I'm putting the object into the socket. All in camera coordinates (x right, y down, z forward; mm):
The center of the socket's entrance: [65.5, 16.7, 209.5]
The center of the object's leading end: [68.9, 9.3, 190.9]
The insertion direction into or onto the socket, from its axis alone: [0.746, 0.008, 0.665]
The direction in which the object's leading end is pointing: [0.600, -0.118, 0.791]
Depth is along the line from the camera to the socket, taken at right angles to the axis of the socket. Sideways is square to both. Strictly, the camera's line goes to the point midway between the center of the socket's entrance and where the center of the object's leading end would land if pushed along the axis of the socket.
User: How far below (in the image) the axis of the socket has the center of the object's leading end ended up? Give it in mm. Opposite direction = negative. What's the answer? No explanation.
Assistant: -5.5
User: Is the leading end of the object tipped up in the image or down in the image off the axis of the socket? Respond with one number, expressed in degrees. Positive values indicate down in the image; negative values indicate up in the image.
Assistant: -8
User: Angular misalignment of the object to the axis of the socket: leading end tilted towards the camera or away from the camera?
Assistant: Away
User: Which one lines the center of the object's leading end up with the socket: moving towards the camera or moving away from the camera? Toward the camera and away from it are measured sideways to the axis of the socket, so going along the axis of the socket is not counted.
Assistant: Away
